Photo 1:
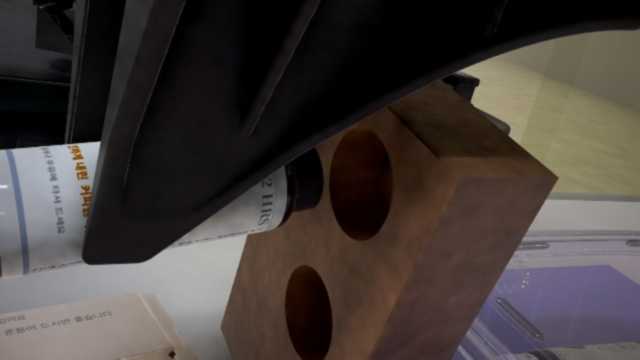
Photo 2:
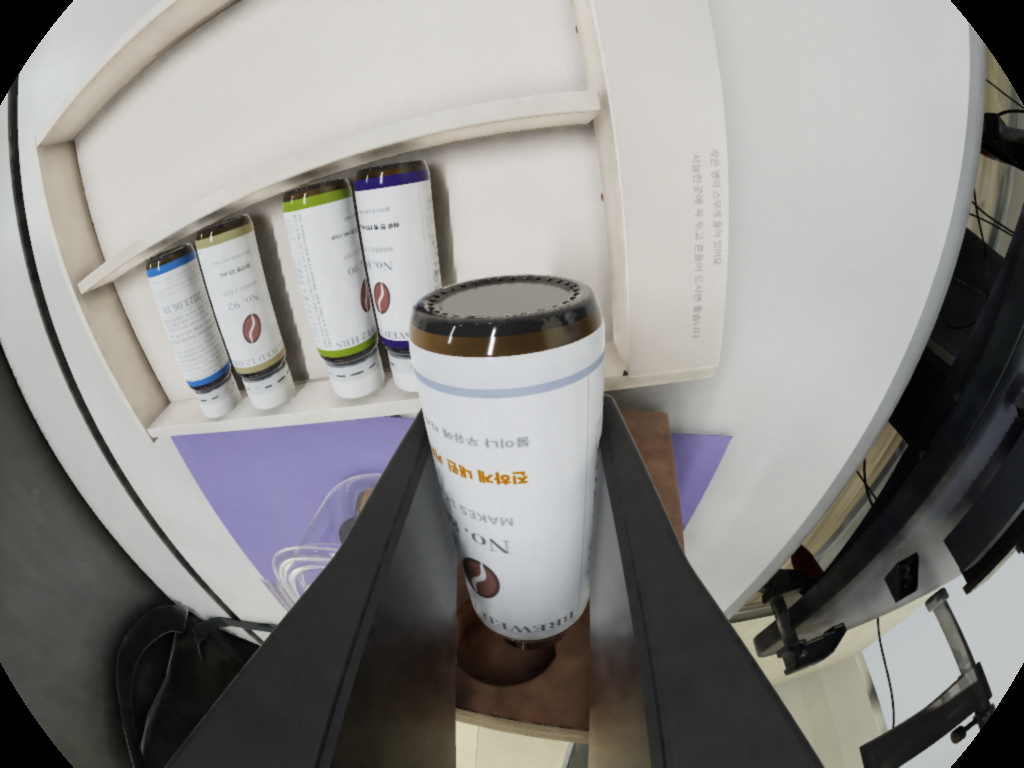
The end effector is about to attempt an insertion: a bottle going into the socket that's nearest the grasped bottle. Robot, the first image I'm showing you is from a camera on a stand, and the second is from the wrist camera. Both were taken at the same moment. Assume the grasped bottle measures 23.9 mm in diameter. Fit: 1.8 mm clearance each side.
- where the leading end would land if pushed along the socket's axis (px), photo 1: (344, 174)
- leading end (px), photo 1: (304, 173)
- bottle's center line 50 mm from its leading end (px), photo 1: (87, 202)
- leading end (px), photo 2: (532, 615)
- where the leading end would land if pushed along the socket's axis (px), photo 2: (531, 633)
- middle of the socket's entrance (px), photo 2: (503, 634)

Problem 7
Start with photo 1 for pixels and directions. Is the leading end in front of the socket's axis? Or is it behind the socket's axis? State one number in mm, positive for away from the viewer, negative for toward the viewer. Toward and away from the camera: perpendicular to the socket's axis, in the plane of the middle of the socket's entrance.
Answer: 6.3
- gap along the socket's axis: 11.4 mm
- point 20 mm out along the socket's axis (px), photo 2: (500, 601)
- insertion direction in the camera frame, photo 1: [0.87, 0.00, 0.50]

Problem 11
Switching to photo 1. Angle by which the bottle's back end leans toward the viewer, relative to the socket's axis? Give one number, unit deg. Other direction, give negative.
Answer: 1
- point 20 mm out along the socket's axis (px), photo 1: (284, 184)
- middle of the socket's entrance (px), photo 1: (358, 184)

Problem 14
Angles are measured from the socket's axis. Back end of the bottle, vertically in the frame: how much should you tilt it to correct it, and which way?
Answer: 7°, up

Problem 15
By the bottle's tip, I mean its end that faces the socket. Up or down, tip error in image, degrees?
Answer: Up 7°
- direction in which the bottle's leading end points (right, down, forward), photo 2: [0.08, 0.89, 0.46]

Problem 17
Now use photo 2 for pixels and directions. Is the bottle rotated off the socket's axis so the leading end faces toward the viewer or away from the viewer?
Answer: toward

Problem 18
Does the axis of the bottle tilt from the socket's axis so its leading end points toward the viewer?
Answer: yes

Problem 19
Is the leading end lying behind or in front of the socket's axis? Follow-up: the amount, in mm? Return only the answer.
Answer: behind, 0.1 mm

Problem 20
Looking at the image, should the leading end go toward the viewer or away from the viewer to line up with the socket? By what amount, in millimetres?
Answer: toward, 0.1 mm
